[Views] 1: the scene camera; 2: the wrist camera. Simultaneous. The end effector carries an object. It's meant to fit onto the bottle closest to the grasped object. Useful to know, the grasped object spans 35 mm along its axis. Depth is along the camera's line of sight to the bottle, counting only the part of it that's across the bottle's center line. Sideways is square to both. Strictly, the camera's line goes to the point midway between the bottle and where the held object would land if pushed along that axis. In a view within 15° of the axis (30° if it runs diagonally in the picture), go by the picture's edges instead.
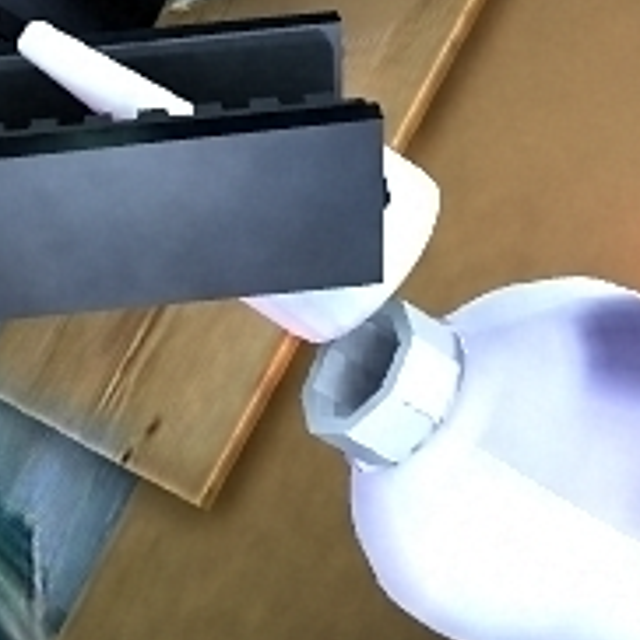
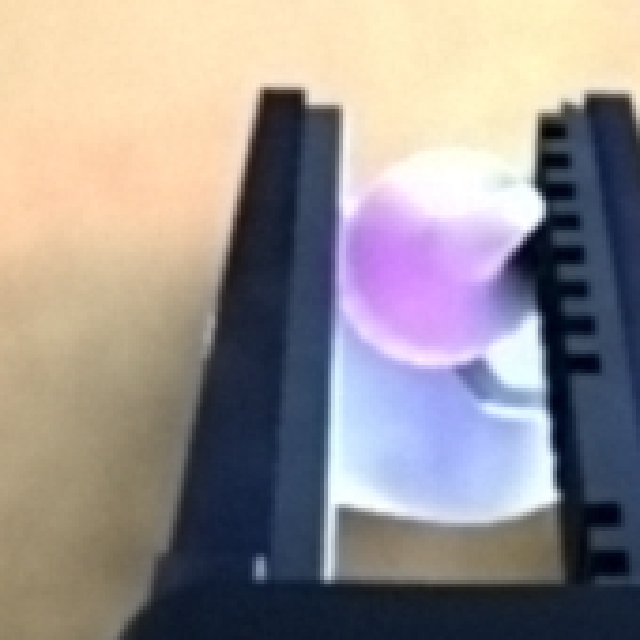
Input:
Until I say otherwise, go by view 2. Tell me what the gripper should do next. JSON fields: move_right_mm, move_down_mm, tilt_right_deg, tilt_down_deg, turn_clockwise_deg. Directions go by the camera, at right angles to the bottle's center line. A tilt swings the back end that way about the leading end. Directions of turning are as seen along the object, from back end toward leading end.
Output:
{"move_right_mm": 8.6, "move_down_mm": 5.4, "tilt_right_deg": 1, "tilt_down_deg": 1, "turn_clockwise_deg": 0}
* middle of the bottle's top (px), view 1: [354, 365]
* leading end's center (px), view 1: [370, 261]
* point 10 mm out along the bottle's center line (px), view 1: [257, 307]
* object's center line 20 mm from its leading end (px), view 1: [183, 135]
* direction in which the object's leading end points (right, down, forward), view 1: [0.82, 0.46, 0.35]
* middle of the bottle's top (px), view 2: [532, 333]
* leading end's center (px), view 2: [430, 266]
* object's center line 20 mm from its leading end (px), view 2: [474, 235]
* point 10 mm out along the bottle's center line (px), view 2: [560, 324]
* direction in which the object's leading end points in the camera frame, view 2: [-0.16, 0.23, 0.96]
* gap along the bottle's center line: 0 mm
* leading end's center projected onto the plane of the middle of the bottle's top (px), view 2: [429, 267]
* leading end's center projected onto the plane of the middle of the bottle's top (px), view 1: [372, 263]
